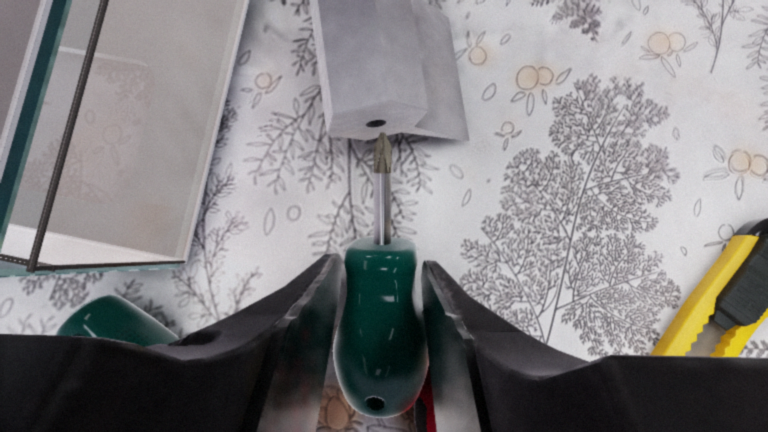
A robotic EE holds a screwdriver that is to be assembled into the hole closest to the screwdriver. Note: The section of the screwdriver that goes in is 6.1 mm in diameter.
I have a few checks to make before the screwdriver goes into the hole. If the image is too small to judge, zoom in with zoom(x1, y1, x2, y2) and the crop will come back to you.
zoom(310, 80, 440, 210)
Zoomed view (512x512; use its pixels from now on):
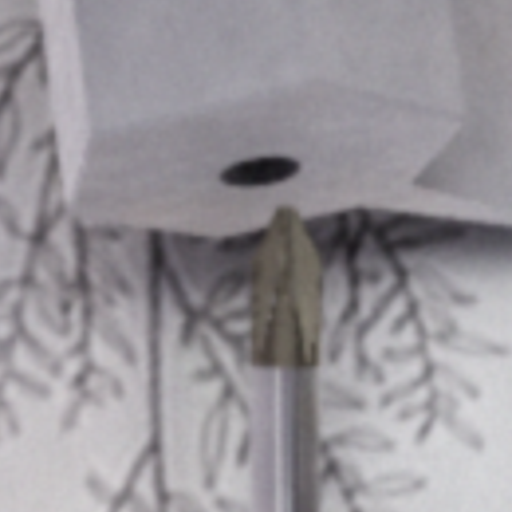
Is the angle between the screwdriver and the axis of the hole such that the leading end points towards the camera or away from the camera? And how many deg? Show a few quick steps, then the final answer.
If it were straight, the screwdriver would be seen about 72° from end-on
It's seen about 88° from end-on
Its rear end leans 88 - 72 = 16° away from the camera, so its leading end points towards the camera
=> towards, 16°
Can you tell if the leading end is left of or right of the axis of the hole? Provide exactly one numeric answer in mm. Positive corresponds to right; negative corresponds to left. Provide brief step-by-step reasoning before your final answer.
Leading end at (286, 206), hole at (260, 172)
Gap along the axis ≈ 4.4 mm
Pushed straight in, it lands at (279, 156)
Its miss has a component of 21.4 px right
Scale that way ≈ 11.72 px/mm
Offset = 21.4 / 11.72 = 1.8 mm
=> 1.8
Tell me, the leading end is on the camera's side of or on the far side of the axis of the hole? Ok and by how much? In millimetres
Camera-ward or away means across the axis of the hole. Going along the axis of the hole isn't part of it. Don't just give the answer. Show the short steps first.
Leading end at (286, 206), hole at (260, 172)
Gap along the axis ≈ 4.4 mm
Pushed straight in, it lands at (279, 156)
Its miss has a component of 13.0 px towards the camera
Scale that way ≈ 3.98 px/mm
Offset = 13.0 / 3.98 = 3.3 mm
=> camera's side, 3.3 mm
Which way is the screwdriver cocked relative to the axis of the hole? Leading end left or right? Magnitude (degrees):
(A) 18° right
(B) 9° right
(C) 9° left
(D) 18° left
B
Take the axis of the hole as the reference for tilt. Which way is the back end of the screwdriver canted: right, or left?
It's canted left.
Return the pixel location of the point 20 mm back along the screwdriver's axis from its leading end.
(285, 443)
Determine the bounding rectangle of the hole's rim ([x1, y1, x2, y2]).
[219, 157, 300, 186]
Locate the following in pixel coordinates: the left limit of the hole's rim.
(219, 178)
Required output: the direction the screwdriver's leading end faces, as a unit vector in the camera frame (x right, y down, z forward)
[0.01, -0.98, -0.18]
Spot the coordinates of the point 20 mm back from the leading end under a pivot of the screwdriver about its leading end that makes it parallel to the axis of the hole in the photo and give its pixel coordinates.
(320, 439)
